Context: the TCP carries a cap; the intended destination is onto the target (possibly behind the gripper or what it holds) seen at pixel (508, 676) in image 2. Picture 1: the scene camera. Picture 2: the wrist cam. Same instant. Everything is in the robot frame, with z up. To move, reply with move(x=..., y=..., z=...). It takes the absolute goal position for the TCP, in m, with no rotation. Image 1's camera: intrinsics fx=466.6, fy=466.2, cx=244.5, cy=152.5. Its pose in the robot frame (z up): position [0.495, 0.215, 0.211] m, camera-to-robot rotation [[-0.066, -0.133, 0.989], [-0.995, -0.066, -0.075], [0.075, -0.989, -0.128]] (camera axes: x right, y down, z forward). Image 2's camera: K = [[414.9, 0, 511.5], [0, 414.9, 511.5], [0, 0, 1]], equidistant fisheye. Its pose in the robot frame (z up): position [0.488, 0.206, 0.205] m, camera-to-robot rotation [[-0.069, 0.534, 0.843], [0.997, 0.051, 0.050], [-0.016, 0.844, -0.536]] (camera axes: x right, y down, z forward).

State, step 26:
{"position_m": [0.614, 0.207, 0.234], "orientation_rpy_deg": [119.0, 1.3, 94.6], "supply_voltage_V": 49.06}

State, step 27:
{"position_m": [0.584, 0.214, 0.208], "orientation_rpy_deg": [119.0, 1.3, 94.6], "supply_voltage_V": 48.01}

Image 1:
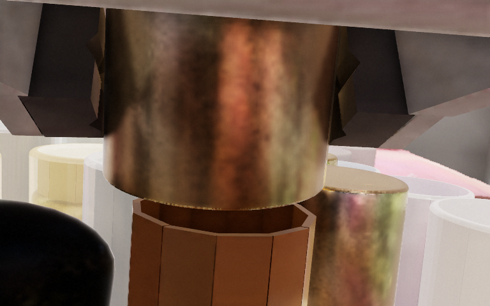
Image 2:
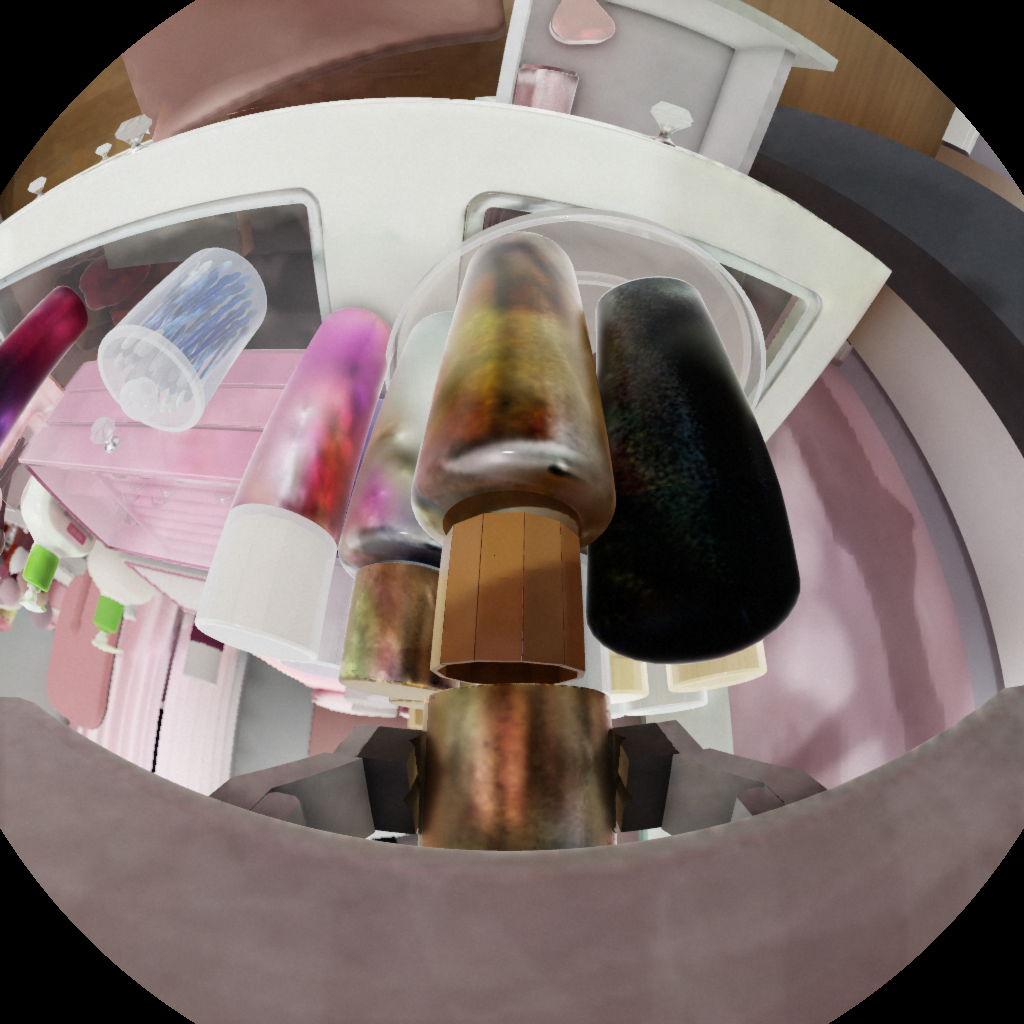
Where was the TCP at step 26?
[0.614, 0.207, 0.234]
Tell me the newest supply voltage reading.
48.01 V
